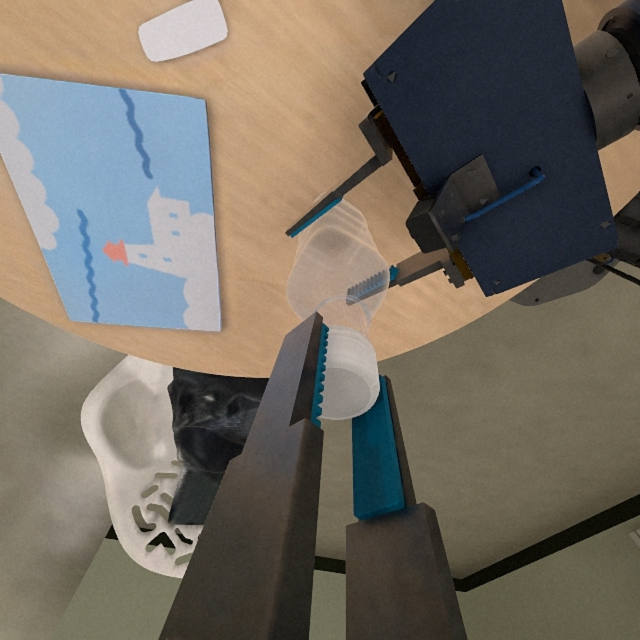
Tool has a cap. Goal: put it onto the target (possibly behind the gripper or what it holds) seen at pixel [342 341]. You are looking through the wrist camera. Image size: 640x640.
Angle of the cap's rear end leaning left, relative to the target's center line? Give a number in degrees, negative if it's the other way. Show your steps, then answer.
Leading end at (335, 354)
20 mm back along its center line: (333, 390)
If it were straight, that would be at (337, 390)
The difference has a component of 3.8 px left
At about 2.77 px/mm, that's 3.8 / 2.77 = 1.4 mm
Its rear end leans asin(1.4 / 20) = 4° that way, so its leading end points right
=> 4
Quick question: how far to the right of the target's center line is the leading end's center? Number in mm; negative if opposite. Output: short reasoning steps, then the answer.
Leading end at (335, 354), target at (342, 341)
Gap along the axis ≈ 18.4 mm
Pushed straight on, it lands at (334, 329)
Its miss has a component of 7.1 px left
Scale that way ≈ 2.08 px/mm
Offset = 7.1 / 2.08 = 3.4 mm
=> -3.4
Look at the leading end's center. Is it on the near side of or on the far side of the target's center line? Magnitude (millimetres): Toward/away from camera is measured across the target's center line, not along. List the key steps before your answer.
Leading end at (335, 354), target at (342, 341)
Gap along the axis ≈ 18.4 mm
Pushed straight on, it lands at (334, 329)
Its miss has a component of 12.8 px to the near side
Scale that way ≈ 1.67 px/mm
Offset = 12.8 / 1.67 = 7.7 mm
=> Near side, 7.7 mm
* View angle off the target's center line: 38 degrees
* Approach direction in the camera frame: [0.01, -0.55, 0.84]
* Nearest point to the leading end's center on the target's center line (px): (344, 367)
